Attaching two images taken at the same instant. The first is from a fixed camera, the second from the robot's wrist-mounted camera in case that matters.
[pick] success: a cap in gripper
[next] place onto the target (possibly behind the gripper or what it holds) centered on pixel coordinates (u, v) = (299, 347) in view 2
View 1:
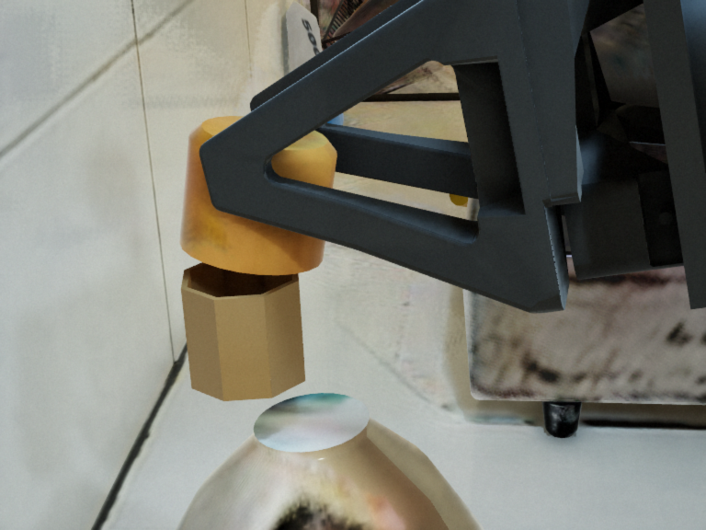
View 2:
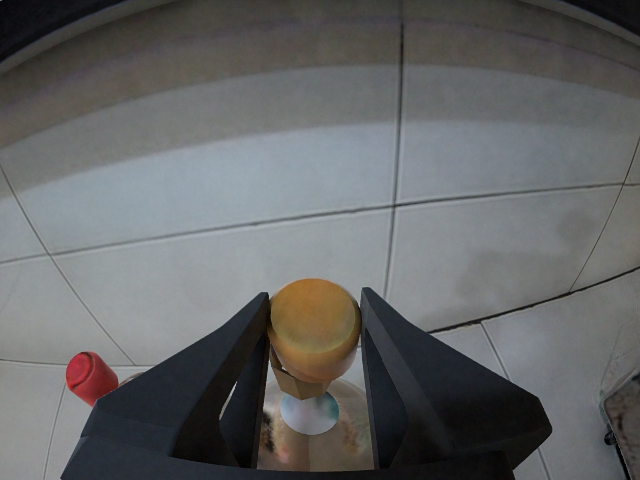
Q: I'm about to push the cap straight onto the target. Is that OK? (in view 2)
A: Not yet. Swing the cap's top 3.3° left and 11.2° away from the camera, pivoting on its bottom. Move the cap 7 mm left and 2 mm away from the camera. Then guide it straight on.
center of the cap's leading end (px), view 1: (251, 249)
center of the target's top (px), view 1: (240, 275)
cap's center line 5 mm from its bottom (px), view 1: (254, 229)
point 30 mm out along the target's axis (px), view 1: (229, 149)
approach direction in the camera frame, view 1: [0.05, 0.92, 0.38]
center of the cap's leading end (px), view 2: (316, 344)
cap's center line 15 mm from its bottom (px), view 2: (316, 330)
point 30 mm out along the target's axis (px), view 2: (289, 304)
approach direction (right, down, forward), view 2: [0.07, 0.76, 0.64]
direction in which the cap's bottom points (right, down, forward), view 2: [-0.03, 0.64, 0.77]
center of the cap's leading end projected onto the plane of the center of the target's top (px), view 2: (316, 348)
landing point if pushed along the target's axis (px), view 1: (252, 262)

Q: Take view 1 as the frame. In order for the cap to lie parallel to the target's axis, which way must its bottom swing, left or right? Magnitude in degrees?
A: 11.5° right

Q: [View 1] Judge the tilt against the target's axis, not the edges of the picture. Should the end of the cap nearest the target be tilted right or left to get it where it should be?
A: right
